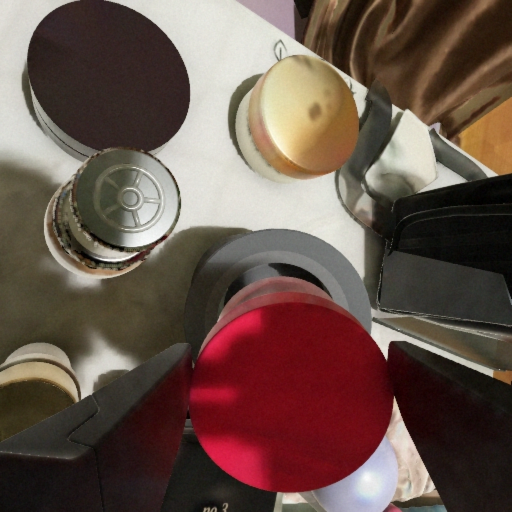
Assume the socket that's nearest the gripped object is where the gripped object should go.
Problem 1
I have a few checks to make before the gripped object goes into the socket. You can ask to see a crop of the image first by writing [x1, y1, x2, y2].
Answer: [170, 250, 380, 460]
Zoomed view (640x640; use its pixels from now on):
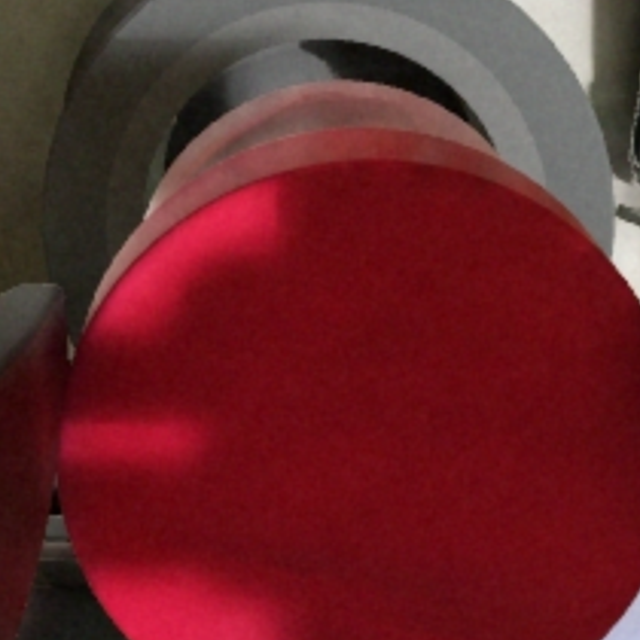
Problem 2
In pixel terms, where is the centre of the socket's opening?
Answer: (326, 222)
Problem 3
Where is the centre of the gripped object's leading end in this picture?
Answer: (336, 272)
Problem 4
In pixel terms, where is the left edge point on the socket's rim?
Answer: (142, 221)
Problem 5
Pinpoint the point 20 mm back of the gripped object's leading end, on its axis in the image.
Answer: (348, 345)
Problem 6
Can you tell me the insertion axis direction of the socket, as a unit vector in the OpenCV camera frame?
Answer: [0.03, -0.07, 1.00]
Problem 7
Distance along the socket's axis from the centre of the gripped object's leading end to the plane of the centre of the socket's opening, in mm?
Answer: Hard to tell when looking along the axis: probably 13 to 32 mm. A look from the side would help.
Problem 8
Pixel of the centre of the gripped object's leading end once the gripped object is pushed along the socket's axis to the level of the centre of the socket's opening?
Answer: (330, 223)
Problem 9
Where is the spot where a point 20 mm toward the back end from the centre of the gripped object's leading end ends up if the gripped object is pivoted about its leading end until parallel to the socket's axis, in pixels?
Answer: (343, 327)
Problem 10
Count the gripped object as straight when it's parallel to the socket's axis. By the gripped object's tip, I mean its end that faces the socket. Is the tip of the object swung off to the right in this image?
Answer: No.
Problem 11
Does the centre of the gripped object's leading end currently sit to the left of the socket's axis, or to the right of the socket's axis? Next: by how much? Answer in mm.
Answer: Right, 0.7 mm
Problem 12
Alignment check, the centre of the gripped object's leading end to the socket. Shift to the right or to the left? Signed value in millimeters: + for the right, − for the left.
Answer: -0.7
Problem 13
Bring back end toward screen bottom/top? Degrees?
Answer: Toward screen top, 6°
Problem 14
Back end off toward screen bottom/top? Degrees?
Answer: Toward screen bottom, 6°
